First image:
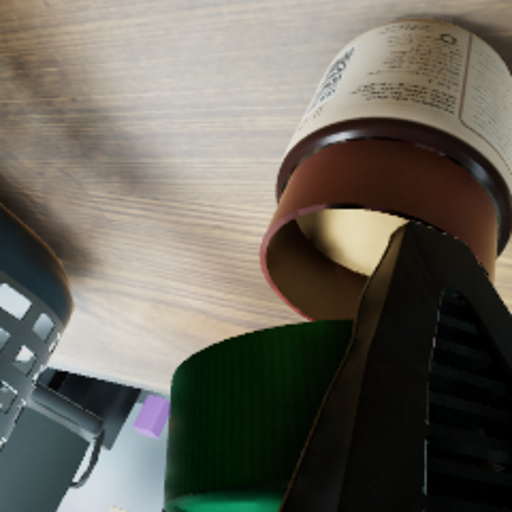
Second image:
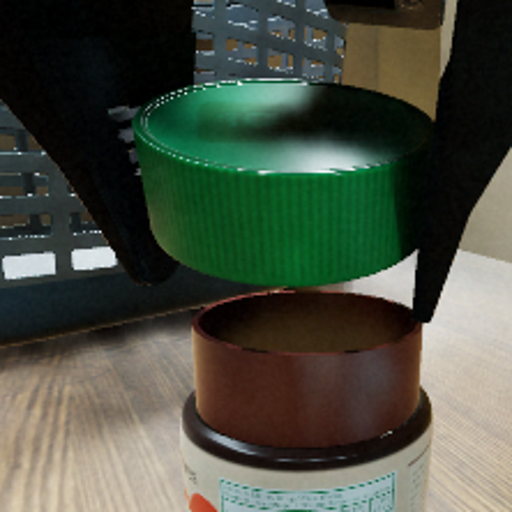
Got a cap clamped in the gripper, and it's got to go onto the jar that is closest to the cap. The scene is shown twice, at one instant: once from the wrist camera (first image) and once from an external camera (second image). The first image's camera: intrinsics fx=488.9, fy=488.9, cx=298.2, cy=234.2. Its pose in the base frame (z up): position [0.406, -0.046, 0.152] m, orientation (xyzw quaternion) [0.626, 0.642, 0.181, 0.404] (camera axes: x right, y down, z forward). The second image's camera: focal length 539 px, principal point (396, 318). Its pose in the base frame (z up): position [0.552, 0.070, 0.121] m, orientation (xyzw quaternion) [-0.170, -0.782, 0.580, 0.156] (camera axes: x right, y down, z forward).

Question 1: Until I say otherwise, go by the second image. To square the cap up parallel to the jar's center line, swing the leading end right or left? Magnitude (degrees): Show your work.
Leading end at (295, 212)
20 mm back along its center line: (292, 134)
If it were straight, that would be at (294, 129)
The difference has a component of 1.8 px left
At about 4.29 px/mm, that's 1.8 / 4.29 = 0.4 mm
Its back end leans asin(0.4 / 20) = 1° that way, so its leading end points right
Answer: Left, 1 degree
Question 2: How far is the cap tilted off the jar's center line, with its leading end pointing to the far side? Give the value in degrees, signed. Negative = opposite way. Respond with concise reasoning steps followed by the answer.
If it were straight, the cap would be seen about 84° from end-on
It's seen about 64° from end-on
Its back end leans 84 - 64 = 20° to the near side, so its leading end points to the far side
Answer: 20
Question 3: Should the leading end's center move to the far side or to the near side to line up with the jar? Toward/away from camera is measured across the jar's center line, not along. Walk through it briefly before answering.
The second image: leading end at (295, 212), jar at (311, 316)
The first image: leading end at (324, 382), jar at (368, 286)
Let g be the gap along the axis, d the offset away from the second image's camera, and s the offset to the right in the second image
s ≈ -4.0 mm
In the second image it looks 26.2 mm out along the axis: 0.96 g + 0.28 d = 26.2
In the first image it looks -4.3 mm across the axis (right is positive): -0.99 d + 0.15 s = -4.3
Solving: g = 26.2 mm, d = 3.7 mm
Answer: Near side
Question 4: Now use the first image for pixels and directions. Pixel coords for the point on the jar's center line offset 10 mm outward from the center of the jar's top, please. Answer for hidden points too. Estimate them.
(360, 319)
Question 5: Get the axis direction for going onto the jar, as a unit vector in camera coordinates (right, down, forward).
[0.29, -0.74, 0.61]
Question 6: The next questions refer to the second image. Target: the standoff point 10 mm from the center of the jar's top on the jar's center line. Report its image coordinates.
(311, 279)
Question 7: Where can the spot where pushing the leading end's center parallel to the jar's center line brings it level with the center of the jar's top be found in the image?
(296, 312)
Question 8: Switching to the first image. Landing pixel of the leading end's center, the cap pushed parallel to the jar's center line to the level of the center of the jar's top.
(350, 289)
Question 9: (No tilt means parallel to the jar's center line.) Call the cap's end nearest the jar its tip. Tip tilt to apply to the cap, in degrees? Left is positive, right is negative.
-20°
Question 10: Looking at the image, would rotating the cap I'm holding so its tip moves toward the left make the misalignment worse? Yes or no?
Yes
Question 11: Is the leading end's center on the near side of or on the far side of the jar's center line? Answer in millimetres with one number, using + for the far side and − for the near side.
3.4
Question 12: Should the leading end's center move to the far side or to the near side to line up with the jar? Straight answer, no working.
Near side
